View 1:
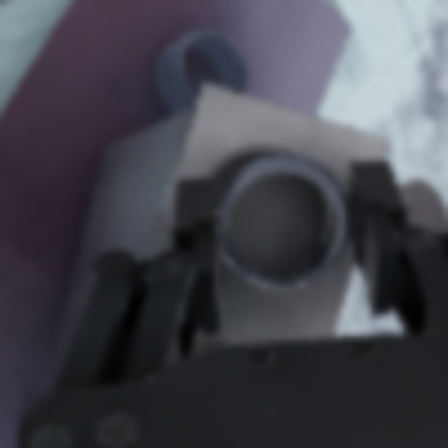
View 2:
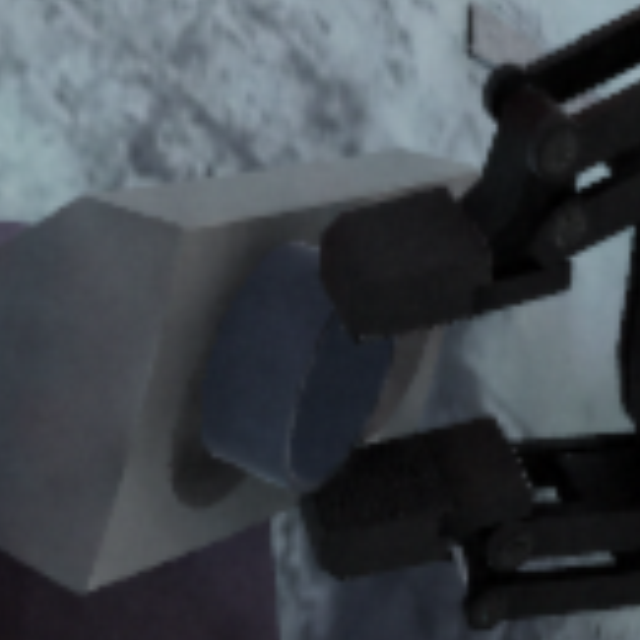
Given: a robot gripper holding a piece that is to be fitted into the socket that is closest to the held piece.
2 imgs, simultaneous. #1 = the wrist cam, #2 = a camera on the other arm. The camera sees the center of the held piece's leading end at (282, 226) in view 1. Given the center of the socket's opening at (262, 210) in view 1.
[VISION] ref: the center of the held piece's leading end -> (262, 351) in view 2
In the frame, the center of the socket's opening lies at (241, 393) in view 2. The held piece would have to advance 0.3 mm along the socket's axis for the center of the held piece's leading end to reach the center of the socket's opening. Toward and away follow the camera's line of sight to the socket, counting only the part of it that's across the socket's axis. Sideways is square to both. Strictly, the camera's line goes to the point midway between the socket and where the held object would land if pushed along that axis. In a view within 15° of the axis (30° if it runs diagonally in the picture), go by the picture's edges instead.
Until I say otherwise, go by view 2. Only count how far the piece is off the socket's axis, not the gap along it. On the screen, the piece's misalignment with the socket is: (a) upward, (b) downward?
(a) upward

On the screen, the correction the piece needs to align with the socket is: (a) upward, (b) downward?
(b) downward

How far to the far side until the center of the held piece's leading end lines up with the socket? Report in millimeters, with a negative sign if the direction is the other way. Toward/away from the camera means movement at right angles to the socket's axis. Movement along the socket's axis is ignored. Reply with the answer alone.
-0.5

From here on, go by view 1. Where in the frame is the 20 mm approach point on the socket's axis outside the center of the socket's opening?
(265, 197)

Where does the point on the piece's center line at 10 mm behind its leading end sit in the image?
(284, 221)

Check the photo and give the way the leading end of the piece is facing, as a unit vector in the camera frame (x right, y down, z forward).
[0.00, 0.33, 0.94]

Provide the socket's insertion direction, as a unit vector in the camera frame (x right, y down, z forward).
[-0.01, 0.33, 0.94]

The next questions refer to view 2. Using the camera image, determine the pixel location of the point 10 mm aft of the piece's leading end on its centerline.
(319, 373)

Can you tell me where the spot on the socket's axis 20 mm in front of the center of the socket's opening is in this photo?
(357, 439)

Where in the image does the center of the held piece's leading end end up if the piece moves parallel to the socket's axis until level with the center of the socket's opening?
(260, 350)

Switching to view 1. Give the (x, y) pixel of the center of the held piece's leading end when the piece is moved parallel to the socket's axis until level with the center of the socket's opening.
(282, 227)

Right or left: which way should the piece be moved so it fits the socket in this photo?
left

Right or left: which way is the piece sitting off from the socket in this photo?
right
